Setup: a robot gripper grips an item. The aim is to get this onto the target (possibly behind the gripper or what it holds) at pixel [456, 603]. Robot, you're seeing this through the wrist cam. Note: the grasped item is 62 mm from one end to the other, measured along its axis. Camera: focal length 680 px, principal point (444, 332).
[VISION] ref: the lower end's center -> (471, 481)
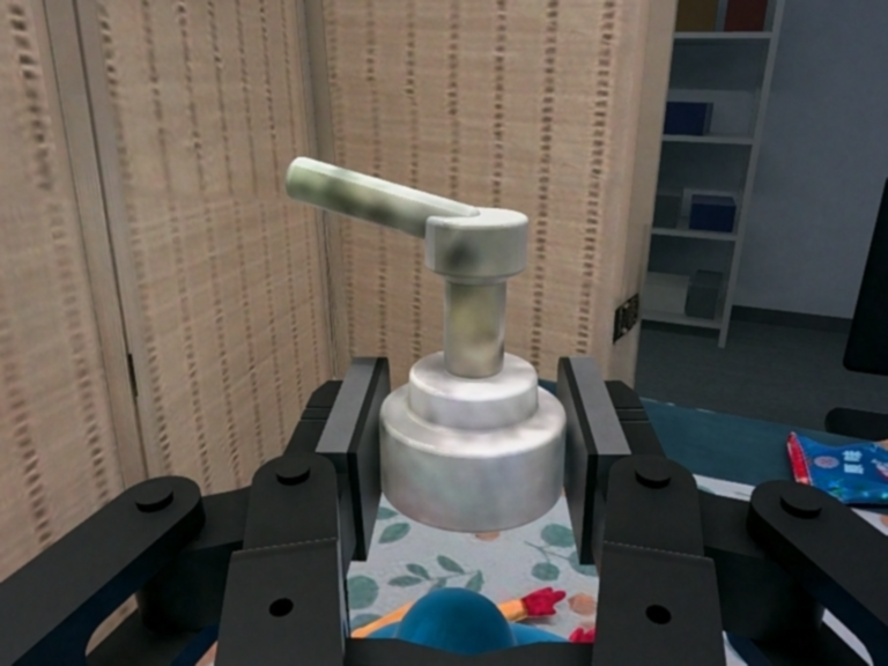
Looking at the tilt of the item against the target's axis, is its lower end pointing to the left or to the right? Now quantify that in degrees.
right, 1°
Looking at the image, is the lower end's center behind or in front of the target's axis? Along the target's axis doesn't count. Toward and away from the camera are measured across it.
in front
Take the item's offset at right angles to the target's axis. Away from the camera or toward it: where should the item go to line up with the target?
Away from it
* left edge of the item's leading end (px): (380, 478)
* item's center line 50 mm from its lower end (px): (476, 232)
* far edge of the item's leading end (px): (472, 438)
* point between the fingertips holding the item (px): (472, 411)
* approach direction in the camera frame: [-0.02, 0.94, 0.34]
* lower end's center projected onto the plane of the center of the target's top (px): (464, 640)
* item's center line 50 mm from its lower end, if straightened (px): (481, 233)
